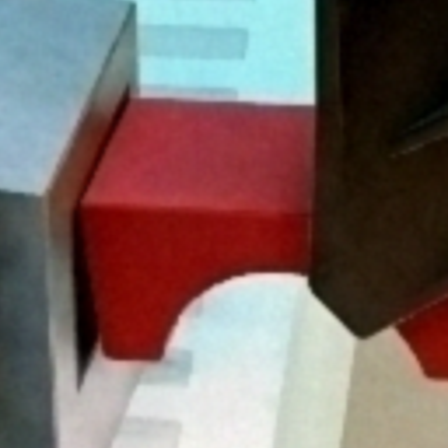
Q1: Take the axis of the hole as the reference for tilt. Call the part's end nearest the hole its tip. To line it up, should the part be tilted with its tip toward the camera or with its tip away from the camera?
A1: Tilt it 4° with its tip toward the camera.
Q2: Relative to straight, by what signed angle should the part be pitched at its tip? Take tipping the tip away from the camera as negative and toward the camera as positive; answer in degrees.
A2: +4°
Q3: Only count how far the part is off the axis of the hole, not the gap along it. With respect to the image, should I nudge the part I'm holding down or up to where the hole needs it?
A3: down
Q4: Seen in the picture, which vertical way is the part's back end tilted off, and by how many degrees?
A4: Up, 5°
